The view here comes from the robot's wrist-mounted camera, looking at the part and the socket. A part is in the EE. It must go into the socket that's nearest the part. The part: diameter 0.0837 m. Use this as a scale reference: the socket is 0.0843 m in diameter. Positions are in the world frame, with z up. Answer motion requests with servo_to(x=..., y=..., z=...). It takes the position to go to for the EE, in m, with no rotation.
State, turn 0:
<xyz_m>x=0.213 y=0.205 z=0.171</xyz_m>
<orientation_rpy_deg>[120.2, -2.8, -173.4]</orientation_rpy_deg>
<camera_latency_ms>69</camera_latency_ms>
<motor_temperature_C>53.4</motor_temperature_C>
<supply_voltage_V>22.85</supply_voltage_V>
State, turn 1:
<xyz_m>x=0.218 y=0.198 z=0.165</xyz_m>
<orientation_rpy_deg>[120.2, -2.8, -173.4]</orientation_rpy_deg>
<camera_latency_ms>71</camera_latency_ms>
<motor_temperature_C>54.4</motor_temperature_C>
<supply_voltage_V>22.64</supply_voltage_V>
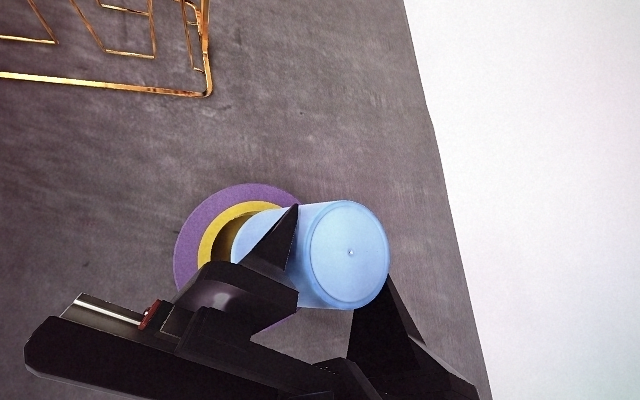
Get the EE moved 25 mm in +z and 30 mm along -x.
servo_to(x=0.188, y=0.198, z=0.190)
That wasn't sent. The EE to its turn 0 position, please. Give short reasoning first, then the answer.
Now at x=0.218 y=0.198 z=0.165
Move by x=-0.005 y=0.007 z=0.006
x: 0.218 - 0.005 = 0.213
y: 0.198 + 0.007 = 0.205
z: 0.165 + 0.006 = 0.171
Answer: servo_to(x=0.213, y=0.205, z=0.171)
